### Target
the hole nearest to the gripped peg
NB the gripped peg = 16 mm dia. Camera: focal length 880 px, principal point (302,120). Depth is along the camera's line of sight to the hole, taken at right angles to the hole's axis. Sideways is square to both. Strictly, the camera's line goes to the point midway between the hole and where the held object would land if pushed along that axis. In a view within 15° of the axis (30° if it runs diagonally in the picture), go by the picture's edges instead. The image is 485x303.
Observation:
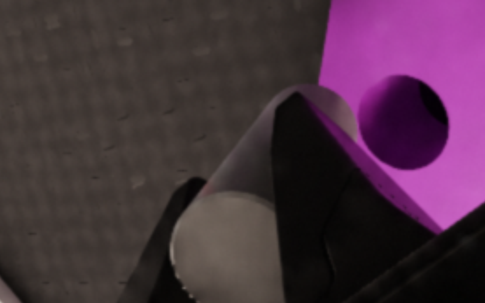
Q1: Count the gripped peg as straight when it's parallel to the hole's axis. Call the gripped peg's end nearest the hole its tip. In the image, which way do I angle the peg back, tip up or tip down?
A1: Tip down

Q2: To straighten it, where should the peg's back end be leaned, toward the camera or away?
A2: It should be leaned away from the camera.

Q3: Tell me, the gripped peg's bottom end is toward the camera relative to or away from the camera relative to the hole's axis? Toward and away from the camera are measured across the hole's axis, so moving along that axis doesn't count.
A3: away
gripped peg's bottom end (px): (309,130)
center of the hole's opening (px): (402,123)
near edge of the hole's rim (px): (441,101)
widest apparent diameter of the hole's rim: 99 px
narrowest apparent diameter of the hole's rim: 87 px
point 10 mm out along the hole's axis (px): (378,137)

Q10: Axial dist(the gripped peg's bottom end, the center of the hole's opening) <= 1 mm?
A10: no
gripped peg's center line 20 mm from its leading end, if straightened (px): (243,164)
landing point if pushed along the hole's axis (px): (356,105)
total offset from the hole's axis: 9.3 mm
